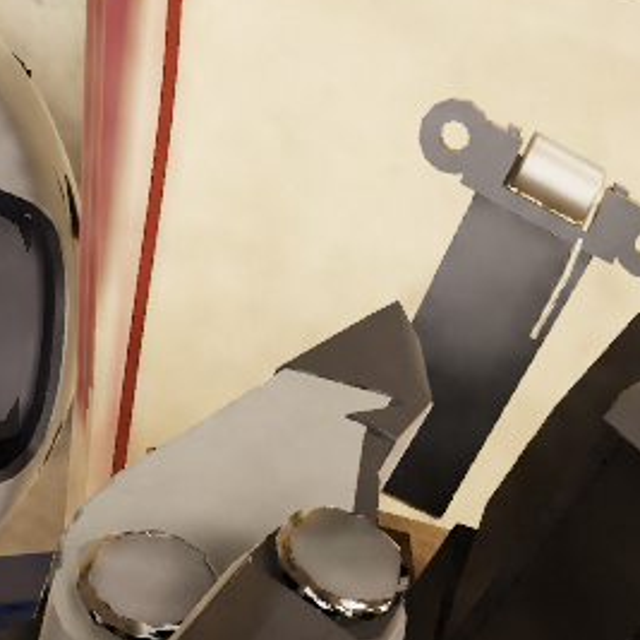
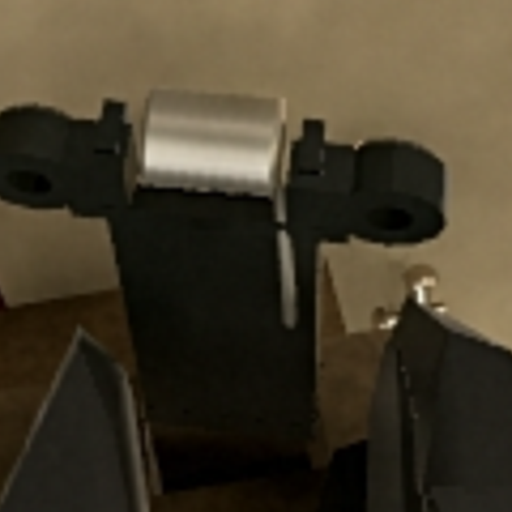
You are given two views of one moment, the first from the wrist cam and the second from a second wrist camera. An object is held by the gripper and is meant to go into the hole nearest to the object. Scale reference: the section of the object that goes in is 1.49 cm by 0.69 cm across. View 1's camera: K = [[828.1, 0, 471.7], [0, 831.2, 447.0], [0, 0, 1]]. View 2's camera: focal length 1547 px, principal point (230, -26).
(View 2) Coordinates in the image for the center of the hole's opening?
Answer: (235, 433)

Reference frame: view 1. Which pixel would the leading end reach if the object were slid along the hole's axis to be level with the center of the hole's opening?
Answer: (359, 541)

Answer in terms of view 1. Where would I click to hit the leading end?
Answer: (389, 490)

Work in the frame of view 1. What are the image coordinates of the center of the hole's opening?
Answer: (357, 541)

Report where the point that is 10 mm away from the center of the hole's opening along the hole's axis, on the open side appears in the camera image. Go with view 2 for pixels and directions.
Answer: (232, 402)

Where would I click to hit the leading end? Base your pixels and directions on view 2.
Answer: (236, 401)

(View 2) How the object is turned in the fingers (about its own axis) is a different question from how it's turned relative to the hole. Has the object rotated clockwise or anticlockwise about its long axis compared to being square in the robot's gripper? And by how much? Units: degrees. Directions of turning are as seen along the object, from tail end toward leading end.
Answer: Clockwise, 11°

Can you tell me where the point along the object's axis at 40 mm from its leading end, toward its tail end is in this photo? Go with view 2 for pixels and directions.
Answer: (217, 179)

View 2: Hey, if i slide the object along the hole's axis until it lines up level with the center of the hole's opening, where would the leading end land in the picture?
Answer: (238, 433)

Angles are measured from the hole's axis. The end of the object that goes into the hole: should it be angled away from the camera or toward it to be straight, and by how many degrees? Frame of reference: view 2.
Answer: Away from the camera, 5°

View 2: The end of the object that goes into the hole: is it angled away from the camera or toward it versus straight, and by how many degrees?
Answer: Toward the camera, 5°

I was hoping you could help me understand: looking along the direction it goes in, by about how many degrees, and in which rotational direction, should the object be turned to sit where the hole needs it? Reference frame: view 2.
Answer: 16° counterclockwise

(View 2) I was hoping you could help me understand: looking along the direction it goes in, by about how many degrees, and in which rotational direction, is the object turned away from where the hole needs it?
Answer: 16° clockwise

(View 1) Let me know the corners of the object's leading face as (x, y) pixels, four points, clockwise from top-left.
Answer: (344, 455), (441, 501), (436, 527), (333, 479)

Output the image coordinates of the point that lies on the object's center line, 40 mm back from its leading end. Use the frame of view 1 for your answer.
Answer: (533, 222)

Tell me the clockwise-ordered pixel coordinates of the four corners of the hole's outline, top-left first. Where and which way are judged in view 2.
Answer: (141, 401), (313, 373), (331, 465), (153, 495)

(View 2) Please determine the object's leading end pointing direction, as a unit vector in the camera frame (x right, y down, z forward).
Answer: [0.03, 0.61, 0.79]
